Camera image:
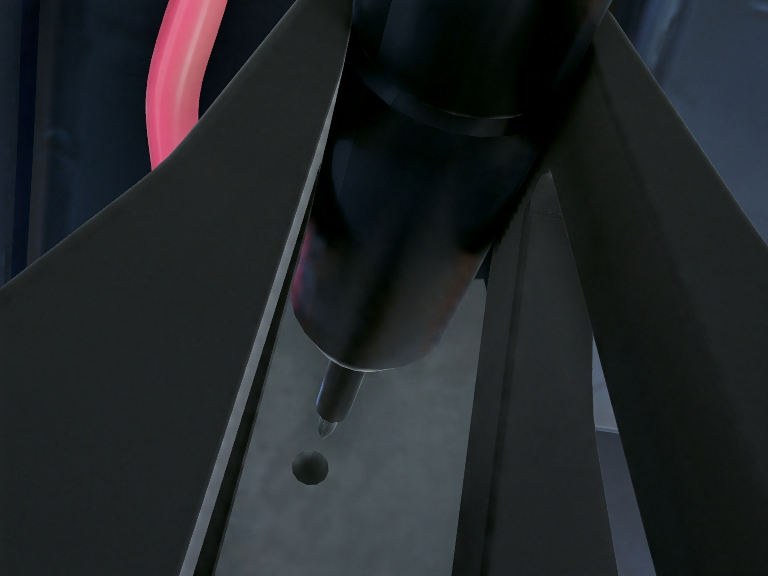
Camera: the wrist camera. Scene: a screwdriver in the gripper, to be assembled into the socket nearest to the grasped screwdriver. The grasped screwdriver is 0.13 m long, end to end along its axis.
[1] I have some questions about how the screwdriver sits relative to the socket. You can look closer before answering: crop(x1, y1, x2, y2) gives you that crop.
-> crop(230, 340, 430, 540)
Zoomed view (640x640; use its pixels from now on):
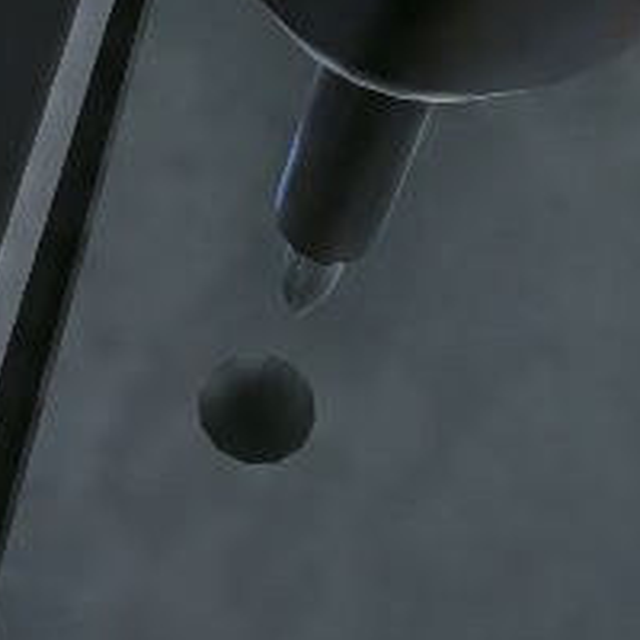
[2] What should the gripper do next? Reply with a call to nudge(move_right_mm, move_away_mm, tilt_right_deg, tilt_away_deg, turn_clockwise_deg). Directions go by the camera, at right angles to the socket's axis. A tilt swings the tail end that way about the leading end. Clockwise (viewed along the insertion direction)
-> nudge(-0.1, -0.1, 1, -1, 0)
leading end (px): [297, 308]
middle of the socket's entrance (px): [257, 407]
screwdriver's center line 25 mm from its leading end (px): [390, 44]
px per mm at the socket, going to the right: 19.8
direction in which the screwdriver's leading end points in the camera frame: [-0.21, 0.56, 0.80]
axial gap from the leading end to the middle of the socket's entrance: 12 mm
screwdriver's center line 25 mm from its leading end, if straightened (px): [396, 55]
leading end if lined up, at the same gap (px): [295, 309]
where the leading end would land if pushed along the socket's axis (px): [258, 406]
